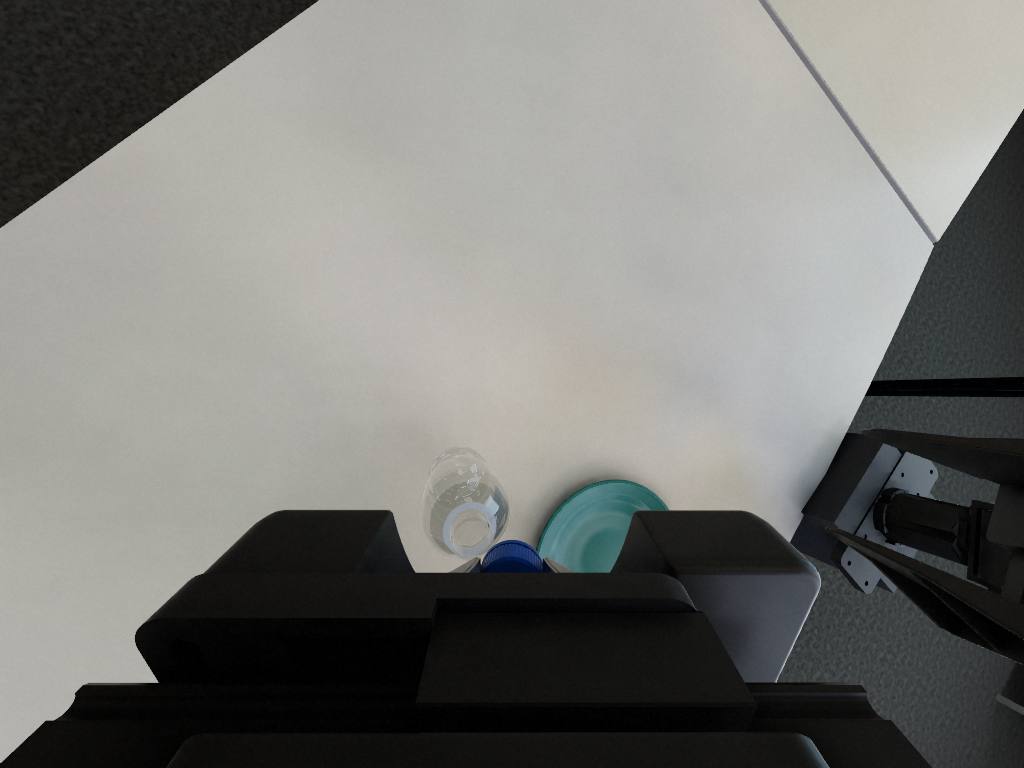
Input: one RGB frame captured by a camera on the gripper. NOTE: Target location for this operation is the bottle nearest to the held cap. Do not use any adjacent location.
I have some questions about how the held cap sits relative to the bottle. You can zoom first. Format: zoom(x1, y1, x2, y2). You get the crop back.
zoom(410, 490, 560, 640)
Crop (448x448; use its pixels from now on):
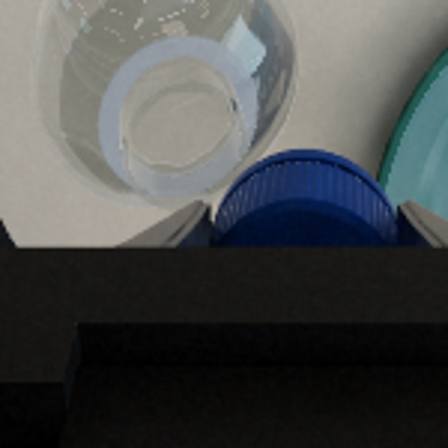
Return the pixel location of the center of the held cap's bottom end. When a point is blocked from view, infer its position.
[306, 243]
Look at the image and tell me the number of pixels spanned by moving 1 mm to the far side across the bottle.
5.2
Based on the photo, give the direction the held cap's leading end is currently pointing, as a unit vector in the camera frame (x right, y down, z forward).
[0.03, 0.01, 1.00]
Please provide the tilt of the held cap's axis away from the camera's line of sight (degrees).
31
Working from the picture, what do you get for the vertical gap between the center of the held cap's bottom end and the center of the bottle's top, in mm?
30.4
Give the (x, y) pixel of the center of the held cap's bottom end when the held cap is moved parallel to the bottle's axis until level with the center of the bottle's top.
[269, 151]
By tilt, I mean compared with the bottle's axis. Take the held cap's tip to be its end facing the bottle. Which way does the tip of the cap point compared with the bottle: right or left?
Right
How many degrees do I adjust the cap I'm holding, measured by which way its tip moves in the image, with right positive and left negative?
-15°
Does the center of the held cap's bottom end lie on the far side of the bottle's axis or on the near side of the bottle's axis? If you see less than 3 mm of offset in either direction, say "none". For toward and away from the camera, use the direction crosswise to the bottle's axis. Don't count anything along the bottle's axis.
far side
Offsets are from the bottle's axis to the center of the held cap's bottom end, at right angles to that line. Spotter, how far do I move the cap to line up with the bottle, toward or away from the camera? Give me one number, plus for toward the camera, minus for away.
+7.3 mm
